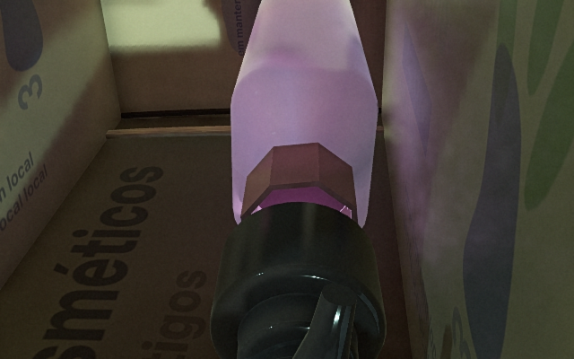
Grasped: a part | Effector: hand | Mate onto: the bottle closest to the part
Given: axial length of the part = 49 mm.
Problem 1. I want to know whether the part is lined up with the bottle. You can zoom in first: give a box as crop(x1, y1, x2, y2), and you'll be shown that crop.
crop(180, 79, 460, 359)
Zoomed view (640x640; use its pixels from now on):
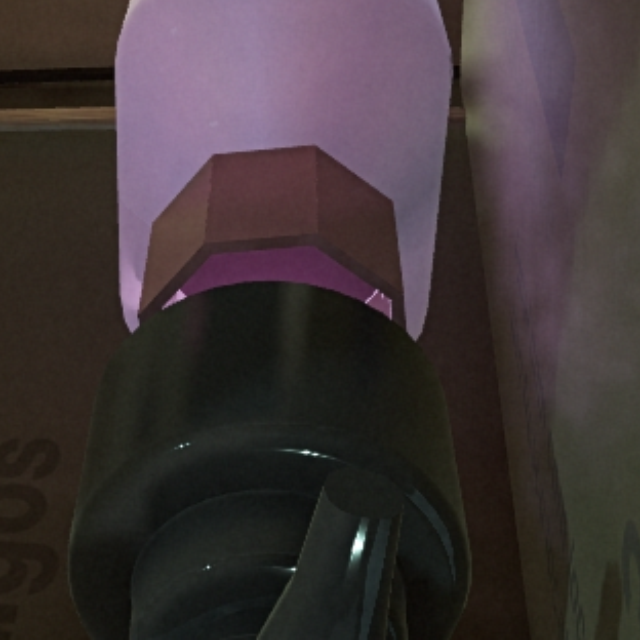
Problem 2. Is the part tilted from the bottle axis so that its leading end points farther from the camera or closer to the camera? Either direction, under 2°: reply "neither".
neither
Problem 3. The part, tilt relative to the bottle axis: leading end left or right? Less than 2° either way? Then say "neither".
neither
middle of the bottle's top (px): (275, 351)
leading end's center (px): (269, 430)
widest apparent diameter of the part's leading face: 354 px
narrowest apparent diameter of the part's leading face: 280 px
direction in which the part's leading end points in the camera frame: [0.02, -0.51, 0.86]
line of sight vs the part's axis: 38°
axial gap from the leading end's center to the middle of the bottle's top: 11.1 mm
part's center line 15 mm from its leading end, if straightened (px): (268, 534)
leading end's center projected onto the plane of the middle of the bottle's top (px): (270, 364)
